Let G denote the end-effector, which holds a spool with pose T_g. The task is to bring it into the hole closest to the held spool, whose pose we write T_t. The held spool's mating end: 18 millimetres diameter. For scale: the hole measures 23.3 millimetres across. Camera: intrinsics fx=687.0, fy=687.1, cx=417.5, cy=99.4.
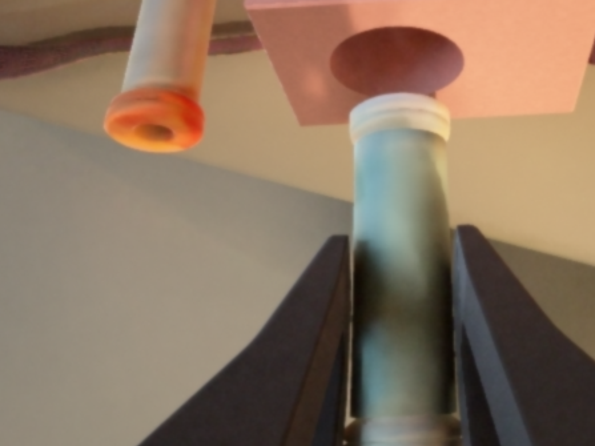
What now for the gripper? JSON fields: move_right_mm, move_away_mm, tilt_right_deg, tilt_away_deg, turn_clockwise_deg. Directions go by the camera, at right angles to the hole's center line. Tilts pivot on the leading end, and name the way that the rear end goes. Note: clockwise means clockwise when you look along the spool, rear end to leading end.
{"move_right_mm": -0.3, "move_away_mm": -9.0, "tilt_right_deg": 0, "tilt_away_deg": -5, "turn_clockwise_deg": 0}
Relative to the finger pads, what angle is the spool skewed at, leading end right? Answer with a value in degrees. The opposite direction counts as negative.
-1
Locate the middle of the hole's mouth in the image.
(397, 65)
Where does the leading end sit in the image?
(399, 111)
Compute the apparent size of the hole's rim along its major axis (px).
135
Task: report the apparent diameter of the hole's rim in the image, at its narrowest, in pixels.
72
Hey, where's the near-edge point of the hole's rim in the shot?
(396, 25)
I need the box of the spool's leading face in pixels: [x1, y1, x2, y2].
[349, 89, 449, 129]
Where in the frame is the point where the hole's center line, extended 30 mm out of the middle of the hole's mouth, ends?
(399, 232)
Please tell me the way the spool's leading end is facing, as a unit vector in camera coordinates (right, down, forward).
[-0.02, -0.91, 0.41]
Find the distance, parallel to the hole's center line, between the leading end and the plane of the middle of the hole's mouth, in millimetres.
4 mm
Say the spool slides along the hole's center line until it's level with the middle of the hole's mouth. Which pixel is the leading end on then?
(399, 91)
